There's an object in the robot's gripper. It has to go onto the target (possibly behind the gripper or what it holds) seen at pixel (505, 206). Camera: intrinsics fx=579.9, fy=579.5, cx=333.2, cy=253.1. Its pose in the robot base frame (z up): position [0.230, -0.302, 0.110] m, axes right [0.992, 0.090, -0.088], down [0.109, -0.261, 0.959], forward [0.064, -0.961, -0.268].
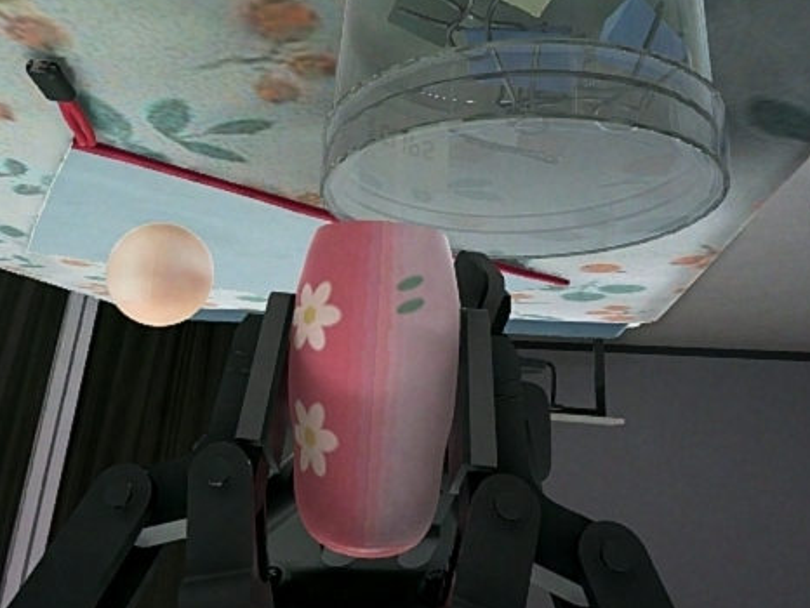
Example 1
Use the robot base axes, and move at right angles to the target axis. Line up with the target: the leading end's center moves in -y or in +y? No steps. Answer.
+y
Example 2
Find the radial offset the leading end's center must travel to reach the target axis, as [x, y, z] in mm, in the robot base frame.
[30.2, 4.6, 0.0]
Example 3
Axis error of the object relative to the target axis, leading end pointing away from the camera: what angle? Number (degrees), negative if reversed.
-5
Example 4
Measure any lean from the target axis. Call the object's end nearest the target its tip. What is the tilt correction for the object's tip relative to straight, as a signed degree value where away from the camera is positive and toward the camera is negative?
+5°
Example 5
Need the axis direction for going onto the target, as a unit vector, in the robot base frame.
[0.00, 0.00, -1.00]
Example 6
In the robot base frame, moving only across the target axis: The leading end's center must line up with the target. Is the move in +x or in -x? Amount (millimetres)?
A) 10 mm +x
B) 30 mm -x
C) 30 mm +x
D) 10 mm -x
C
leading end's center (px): [380, 237]
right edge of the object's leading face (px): [449, 239]
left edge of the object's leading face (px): [314, 235]
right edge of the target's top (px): [712, 210]
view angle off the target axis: 69°
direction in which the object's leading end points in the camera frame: [0.07, -0.98, 0.19]
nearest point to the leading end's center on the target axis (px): [504, 245]
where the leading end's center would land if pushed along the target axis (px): [383, 198]
